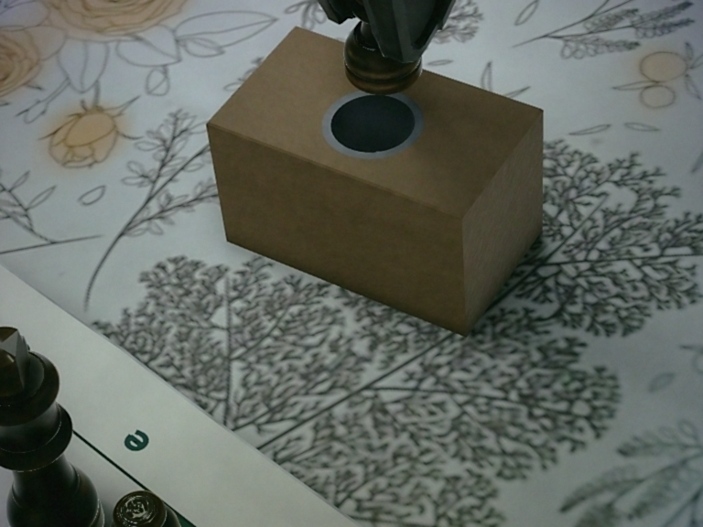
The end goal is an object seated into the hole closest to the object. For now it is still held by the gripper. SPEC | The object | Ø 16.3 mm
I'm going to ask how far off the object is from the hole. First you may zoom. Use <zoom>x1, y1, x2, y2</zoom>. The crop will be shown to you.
<zoom>280, 10, 470, 200</zoom>
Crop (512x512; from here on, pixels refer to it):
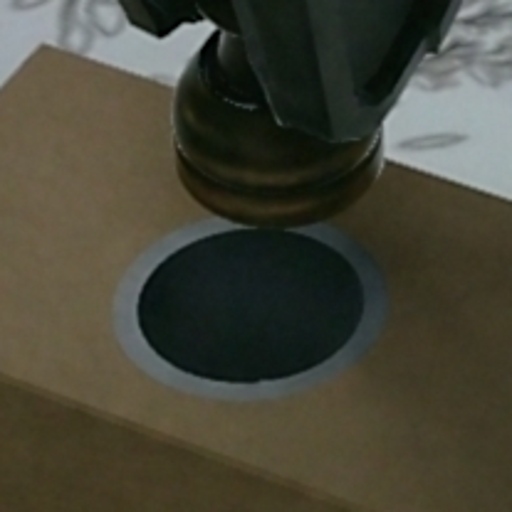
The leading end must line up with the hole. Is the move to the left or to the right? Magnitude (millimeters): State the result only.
Left, 3.1 mm
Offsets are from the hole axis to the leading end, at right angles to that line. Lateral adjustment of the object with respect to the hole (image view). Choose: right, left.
Left
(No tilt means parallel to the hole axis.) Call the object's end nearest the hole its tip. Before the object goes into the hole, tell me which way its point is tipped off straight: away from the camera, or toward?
Away
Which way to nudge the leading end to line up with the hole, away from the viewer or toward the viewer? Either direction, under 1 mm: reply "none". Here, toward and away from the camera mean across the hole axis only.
Toward
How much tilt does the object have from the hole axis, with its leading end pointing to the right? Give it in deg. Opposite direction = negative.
-1
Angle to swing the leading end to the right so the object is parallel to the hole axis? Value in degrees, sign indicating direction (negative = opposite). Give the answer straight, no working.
1
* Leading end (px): (278, 154)
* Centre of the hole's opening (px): (250, 304)
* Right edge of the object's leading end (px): (384, 147)
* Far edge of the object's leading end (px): (272, 79)
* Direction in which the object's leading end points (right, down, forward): [0.04, 0.61, 0.79]
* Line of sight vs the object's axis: 44°
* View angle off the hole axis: 47°
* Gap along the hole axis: 8.6 mm
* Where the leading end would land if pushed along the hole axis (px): (285, 236)
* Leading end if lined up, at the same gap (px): (243, 222)
